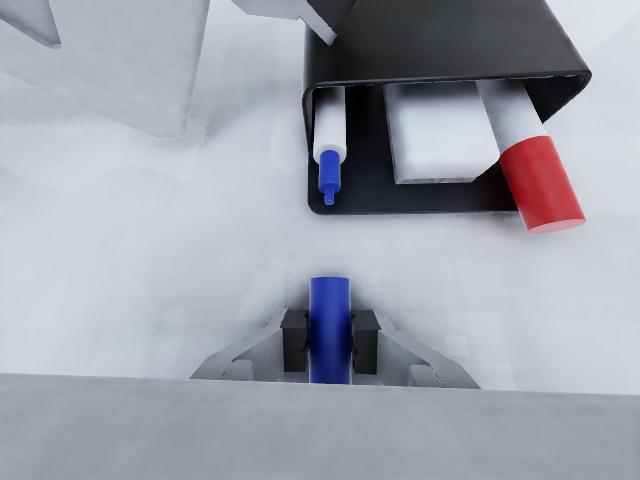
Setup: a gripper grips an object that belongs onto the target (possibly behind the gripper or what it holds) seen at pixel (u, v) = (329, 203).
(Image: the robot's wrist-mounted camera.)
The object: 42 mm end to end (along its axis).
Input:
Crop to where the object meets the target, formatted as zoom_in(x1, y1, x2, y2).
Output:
zoom_in(230, 170, 460, 400)
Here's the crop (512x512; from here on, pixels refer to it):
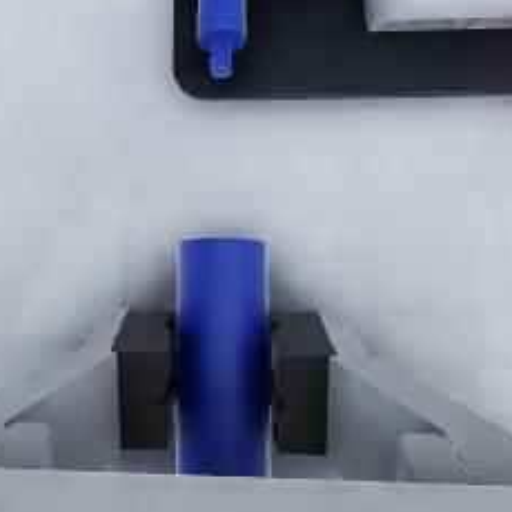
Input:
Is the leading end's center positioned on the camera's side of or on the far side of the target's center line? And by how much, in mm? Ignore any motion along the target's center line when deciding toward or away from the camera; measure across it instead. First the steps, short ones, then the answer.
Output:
Leading end at [222, 243], target at [220, 74]
Gap along the axis ≈ 35.5 mm
Pushed straight on, it lands at [221, 92]
Its miss has a component of 17.6 px away from the camera
Scale that way ≈ 2.04 px/mm
Offset = 17.6 / 2.04 = 8.6 mm
Answer: 8.6 mm to the far side
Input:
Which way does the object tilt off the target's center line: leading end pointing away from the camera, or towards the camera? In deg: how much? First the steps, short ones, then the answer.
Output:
If it were straight, the object would be seen about 84° from end-on
It's seen about 84° from end-on
Its tail end leans 84 - 84 = 0°
Answer: 0 degrees
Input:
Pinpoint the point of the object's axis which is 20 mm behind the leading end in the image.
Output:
[222, 346]
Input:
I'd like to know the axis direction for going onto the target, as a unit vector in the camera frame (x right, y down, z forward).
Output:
[0.01, -0.95, 0.30]
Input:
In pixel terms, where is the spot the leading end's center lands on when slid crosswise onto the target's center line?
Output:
[222, 238]
